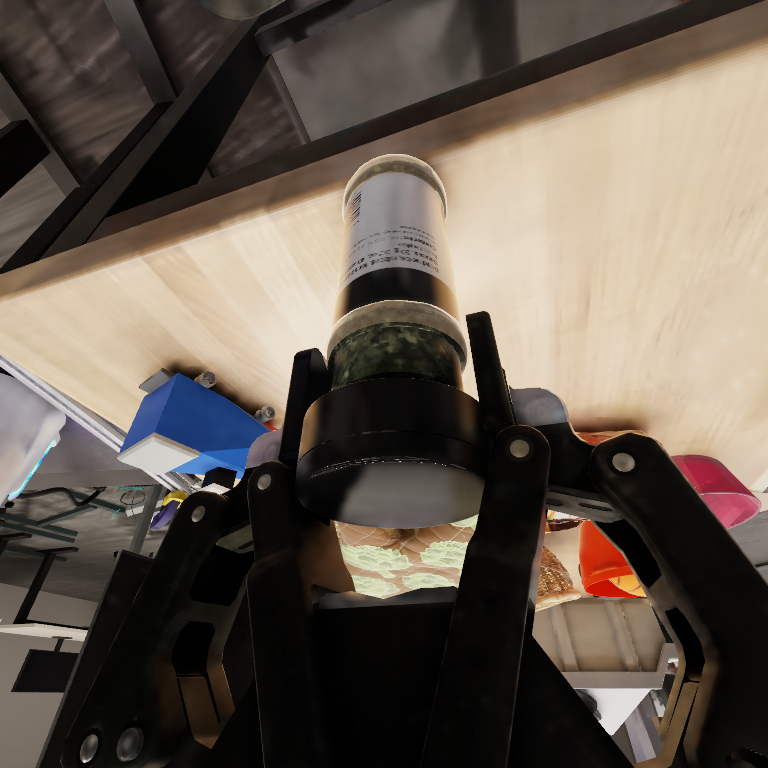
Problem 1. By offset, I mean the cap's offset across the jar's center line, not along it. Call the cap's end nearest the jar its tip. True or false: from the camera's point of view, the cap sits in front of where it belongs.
True
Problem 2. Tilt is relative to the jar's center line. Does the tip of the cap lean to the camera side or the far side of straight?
It leans to the camera side, by 3°.
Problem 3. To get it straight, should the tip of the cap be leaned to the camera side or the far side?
Lean it 3° to the far side.
